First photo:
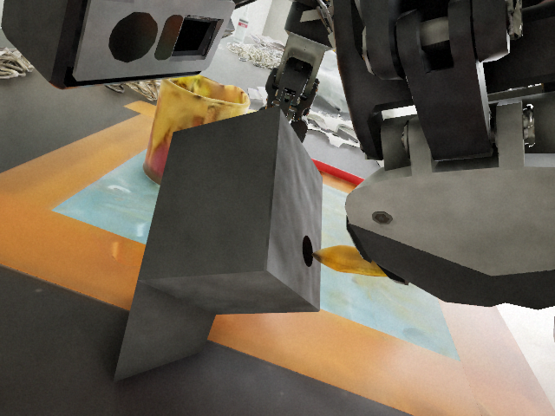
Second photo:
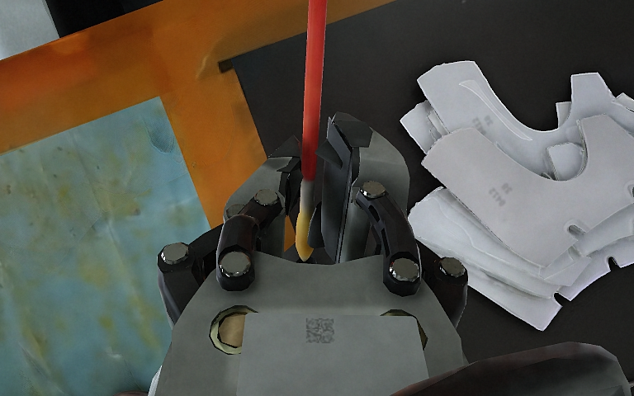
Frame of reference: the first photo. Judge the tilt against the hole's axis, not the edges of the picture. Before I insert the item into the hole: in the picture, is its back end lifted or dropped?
Dropped

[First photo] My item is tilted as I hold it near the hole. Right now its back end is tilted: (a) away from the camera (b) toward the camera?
b

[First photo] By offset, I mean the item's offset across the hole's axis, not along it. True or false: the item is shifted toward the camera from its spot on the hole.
False

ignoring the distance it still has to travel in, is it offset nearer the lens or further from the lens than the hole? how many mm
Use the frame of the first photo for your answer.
further from the lens, 1.2 mm

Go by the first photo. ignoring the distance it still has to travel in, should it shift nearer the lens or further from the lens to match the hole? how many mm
nearer the lens, 1.2 mm

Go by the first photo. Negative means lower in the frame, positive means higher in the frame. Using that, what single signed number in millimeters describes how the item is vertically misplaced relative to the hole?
-1.2 mm
